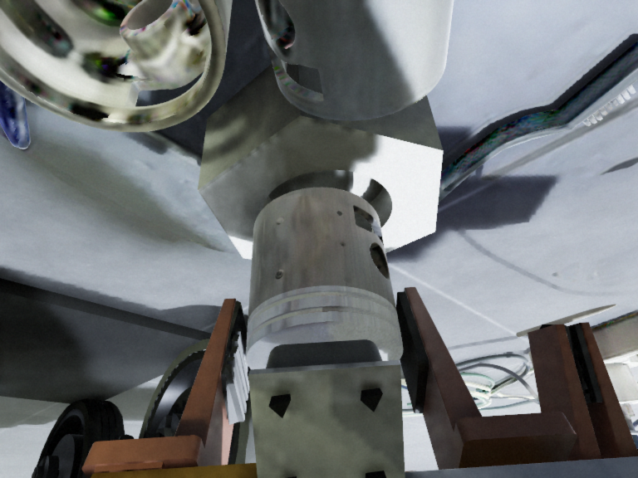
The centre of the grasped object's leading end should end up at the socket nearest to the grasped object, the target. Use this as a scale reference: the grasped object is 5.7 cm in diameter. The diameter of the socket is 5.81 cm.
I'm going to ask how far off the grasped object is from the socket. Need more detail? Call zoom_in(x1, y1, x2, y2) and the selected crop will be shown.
zoom_in(200, 130, 480, 410)
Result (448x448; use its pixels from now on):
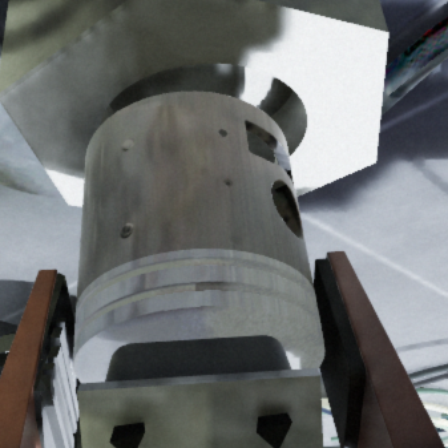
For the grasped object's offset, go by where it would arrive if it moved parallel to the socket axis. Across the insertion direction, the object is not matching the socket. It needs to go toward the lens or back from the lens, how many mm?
Toward the lens, 6 mm.
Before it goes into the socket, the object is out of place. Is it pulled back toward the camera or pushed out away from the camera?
Pushed out
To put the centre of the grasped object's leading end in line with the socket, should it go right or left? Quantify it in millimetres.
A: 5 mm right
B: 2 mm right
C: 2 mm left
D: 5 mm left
A
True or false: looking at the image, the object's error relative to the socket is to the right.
False
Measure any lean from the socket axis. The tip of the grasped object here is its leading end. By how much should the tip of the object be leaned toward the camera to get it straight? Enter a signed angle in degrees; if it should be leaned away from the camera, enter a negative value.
6°
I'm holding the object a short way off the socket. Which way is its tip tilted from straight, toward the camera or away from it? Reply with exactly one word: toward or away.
away
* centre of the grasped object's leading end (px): x=187, y=163
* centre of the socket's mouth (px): x=203, y=134
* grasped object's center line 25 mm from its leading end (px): x=191, y=237
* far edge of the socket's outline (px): x=206, y=188
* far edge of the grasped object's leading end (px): x=192, y=221
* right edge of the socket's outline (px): x=307, y=127
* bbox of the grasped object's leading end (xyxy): [85, 90, 287, 221]
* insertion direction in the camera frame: [-0.05, -0.84, 0.54]
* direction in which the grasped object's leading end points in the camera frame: [-0.05, -0.78, 0.63]
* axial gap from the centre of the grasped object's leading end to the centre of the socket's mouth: 6 mm
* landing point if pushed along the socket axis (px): x=186, y=146
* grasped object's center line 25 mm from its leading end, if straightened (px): x=191, y=242
